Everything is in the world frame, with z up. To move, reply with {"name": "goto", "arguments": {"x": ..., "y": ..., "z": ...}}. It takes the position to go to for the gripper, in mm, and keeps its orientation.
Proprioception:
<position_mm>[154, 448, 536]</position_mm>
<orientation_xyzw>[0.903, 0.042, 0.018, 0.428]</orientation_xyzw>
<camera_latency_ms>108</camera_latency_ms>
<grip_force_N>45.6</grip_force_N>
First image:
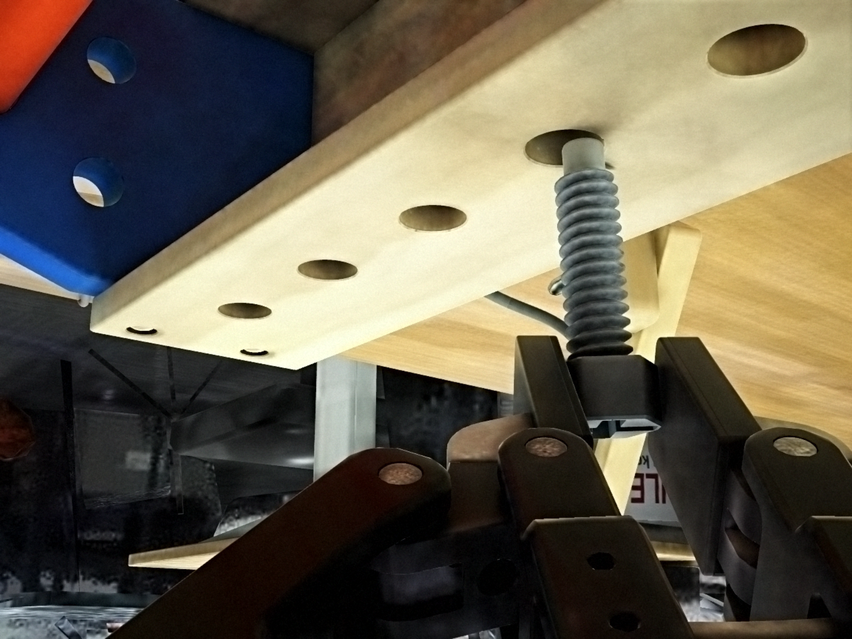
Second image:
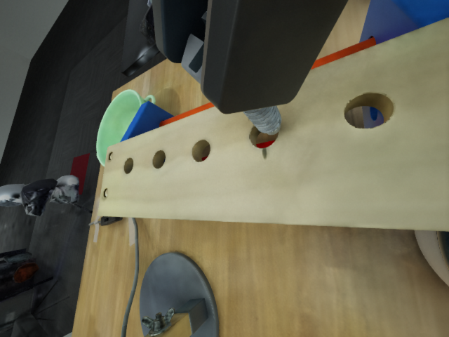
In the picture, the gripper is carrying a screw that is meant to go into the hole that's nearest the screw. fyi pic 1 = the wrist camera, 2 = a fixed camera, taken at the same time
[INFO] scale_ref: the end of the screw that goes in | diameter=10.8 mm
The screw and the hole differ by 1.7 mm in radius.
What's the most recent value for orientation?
[0.903, 0.042, 0.018, 0.428]
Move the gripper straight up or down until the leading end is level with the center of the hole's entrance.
{"name": "goto", "arguments": {"x": 154, "y": 448, "z": 534}}
